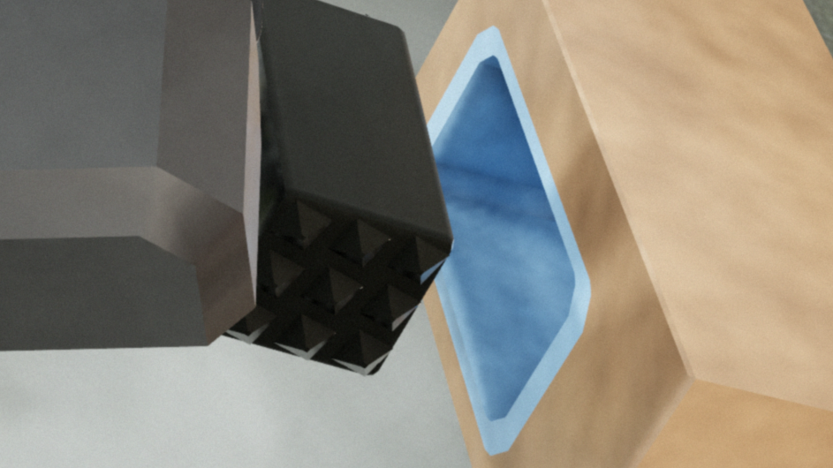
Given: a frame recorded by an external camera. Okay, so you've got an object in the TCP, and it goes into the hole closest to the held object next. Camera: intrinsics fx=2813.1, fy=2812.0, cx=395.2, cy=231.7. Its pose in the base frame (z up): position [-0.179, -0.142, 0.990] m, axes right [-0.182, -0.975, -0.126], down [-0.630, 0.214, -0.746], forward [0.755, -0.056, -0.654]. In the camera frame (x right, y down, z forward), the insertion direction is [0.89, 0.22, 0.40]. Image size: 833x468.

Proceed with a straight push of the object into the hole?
No. Swing the object's tail end 2 deg toward the bottom of the picture and 2 deg to the near side, pivoting on its leading end. Move the object 1.4 mm toward the bottom of the picture and 1.1 mm to the near side. Then guide it straight in.
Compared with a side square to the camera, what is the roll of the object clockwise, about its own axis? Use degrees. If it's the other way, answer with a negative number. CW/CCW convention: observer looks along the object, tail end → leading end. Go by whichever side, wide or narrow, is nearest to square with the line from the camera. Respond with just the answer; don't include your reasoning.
33
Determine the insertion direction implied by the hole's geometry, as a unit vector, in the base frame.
[0.00, -0.84, -0.54]
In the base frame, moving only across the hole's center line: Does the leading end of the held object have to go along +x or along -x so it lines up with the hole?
-x
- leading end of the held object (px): (392, 197)
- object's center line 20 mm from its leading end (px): (282, 164)
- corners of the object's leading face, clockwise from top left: (406, 23), (461, 248), (377, 385), (333, 153)
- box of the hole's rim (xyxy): [413, 41, 582, 437]
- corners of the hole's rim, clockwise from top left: (491, 41), (582, 294), (492, 437), (413, 178)
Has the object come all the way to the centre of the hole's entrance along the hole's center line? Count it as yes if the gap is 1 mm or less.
no
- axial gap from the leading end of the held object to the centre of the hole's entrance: 18.5 mm
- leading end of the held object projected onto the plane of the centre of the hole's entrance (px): (491, 223)
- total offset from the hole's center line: 1.8 mm
